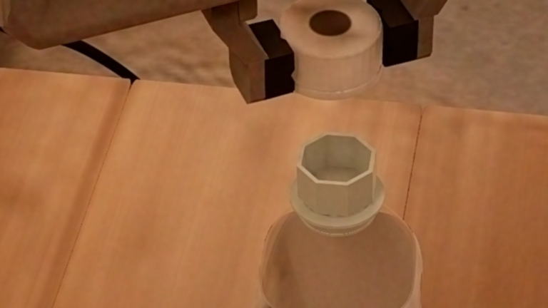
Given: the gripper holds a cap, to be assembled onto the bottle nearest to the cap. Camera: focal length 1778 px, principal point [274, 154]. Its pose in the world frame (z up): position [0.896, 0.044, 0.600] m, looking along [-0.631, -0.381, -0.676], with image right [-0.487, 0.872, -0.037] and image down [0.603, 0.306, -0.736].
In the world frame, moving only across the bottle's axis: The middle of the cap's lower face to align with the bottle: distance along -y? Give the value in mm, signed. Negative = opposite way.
-0.8
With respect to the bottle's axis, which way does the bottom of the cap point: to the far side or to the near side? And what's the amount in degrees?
Near side, 1°
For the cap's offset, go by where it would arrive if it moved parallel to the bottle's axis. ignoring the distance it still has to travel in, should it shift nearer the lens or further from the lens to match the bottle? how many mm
further from the lens, 0.7 mm
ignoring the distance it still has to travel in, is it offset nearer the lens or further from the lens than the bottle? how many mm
nearer the lens, 0.7 mm
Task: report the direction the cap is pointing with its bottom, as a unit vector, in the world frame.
[0.02, -0.01, -1.00]
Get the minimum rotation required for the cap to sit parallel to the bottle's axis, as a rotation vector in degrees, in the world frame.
[0, 1, 0]
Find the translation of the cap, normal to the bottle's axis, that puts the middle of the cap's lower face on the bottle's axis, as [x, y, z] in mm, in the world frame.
[-1.3, 0.8, 0.0]
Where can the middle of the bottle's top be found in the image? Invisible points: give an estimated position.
[336, 157]
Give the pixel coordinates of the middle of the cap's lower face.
[330, 68]
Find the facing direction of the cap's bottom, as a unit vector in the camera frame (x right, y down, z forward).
[0.02, 0.74, 0.67]
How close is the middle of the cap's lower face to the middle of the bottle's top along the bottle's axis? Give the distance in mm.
38.0 mm
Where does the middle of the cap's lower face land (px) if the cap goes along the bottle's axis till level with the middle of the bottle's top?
[332, 159]
